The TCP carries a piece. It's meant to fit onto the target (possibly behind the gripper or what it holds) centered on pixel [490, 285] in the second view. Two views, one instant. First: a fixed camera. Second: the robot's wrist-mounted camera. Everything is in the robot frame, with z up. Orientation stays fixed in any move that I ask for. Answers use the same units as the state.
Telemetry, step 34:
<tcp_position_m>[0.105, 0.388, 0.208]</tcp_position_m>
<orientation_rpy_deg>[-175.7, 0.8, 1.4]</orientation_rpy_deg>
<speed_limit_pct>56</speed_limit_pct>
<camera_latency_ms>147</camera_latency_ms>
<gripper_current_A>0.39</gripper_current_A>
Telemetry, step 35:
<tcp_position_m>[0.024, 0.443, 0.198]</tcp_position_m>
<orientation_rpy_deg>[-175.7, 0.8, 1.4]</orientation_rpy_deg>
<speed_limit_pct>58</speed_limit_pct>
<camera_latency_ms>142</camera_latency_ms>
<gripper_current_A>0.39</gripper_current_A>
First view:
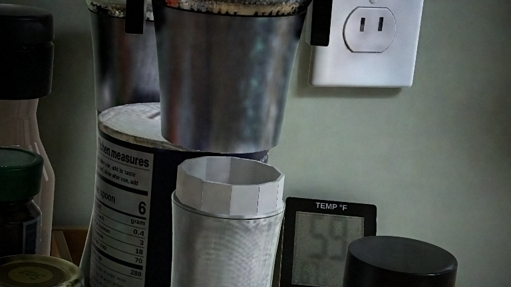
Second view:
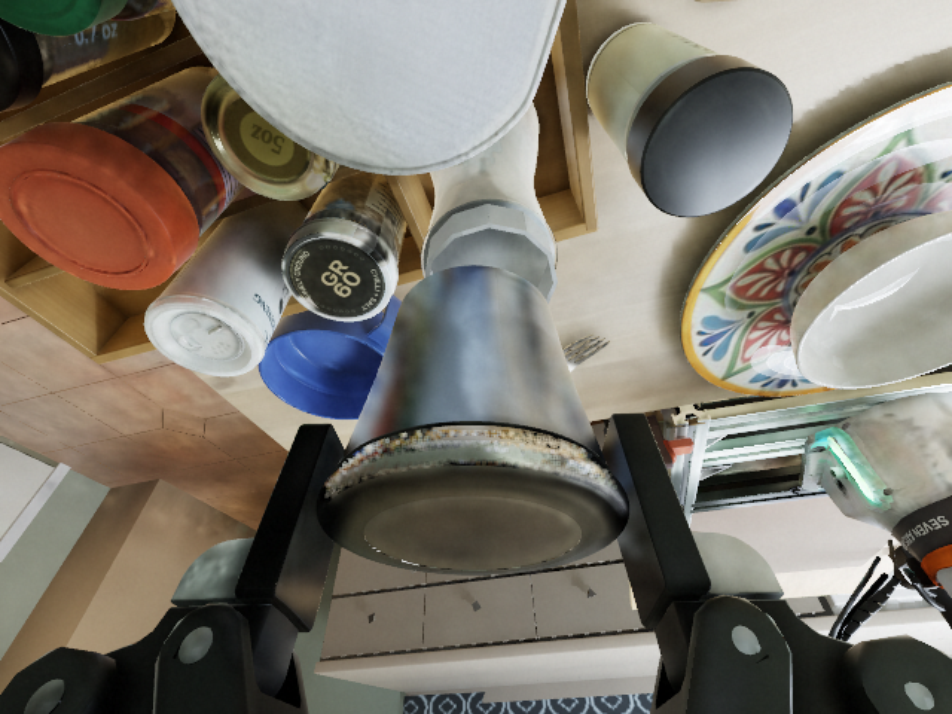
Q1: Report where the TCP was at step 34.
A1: [0.105, 0.388, 0.208]

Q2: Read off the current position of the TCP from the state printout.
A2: [0.024, 0.443, 0.198]
